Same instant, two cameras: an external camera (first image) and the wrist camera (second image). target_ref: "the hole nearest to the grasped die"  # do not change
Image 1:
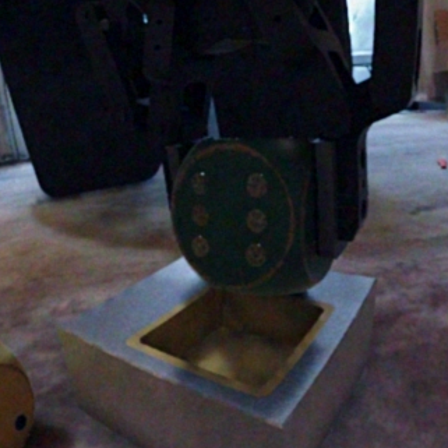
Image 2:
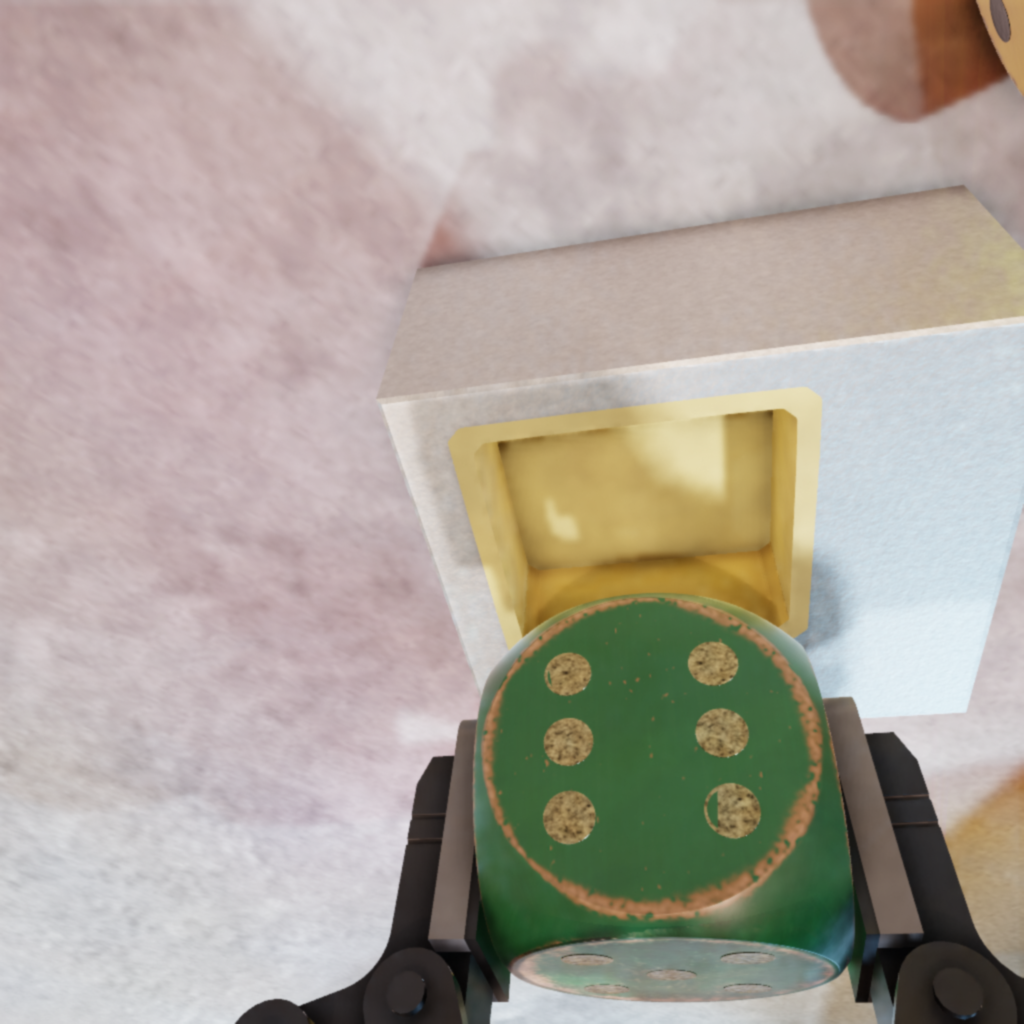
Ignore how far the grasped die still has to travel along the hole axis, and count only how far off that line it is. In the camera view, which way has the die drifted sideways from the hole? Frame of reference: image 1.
To the right
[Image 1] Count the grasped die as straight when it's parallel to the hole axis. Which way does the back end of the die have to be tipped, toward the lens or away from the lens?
Toward the lens
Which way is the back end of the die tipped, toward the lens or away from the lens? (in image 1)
Away from the lens
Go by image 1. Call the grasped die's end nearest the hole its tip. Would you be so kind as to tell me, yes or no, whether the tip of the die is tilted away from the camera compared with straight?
No
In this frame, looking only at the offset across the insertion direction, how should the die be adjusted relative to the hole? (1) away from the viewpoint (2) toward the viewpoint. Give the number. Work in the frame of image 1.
2
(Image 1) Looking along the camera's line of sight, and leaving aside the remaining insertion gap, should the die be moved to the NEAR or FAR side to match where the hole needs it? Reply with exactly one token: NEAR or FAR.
NEAR
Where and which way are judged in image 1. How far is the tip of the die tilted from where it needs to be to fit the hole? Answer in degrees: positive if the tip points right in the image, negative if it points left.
-5°
